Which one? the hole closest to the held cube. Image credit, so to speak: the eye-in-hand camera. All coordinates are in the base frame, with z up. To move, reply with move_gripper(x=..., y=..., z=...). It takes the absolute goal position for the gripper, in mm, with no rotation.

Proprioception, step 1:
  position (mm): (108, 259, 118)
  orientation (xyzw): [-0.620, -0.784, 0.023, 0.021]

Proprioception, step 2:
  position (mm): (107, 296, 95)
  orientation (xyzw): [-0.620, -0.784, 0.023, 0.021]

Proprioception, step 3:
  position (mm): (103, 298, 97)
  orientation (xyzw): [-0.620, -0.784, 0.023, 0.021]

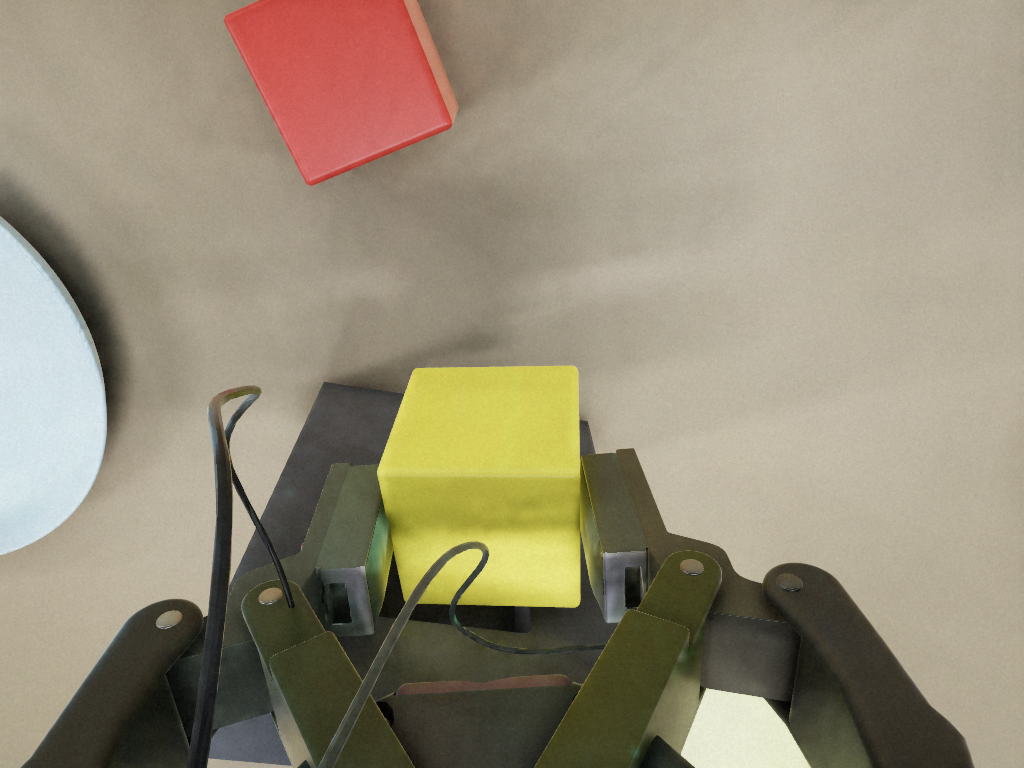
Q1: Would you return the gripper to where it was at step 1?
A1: move_gripper(x=108, y=259, z=118)
